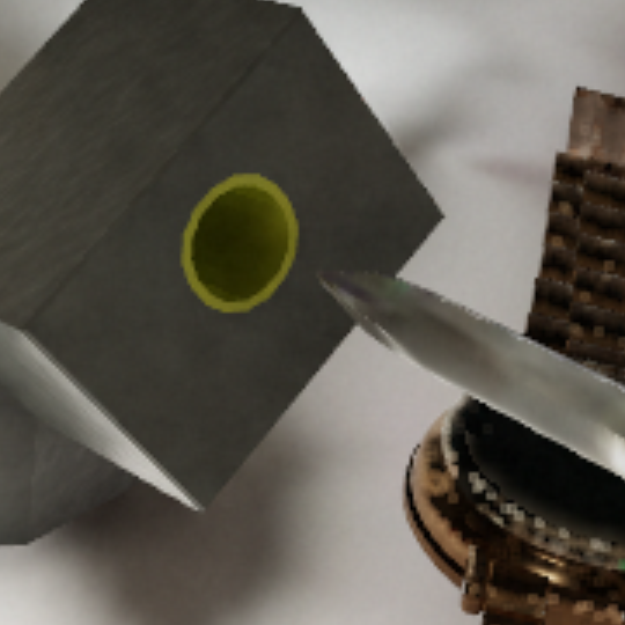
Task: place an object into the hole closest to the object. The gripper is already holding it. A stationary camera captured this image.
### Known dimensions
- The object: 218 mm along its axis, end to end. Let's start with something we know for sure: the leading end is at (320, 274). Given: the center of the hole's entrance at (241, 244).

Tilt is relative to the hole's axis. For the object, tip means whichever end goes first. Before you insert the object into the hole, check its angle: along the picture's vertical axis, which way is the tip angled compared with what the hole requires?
Up
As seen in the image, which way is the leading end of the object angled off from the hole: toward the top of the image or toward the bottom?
top
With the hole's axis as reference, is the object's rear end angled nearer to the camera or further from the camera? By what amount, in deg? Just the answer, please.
further, 3°
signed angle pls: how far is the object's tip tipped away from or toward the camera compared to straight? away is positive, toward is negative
-3°
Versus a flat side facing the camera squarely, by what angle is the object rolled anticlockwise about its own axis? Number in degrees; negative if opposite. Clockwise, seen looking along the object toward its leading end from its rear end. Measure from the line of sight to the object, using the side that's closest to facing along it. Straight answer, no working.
-26
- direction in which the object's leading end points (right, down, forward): [-0.67, -0.40, 0.62]
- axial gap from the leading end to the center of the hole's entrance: 10.6 mm
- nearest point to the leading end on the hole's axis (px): (320, 275)
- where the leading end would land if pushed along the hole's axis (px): (241, 243)
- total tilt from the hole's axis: 5°
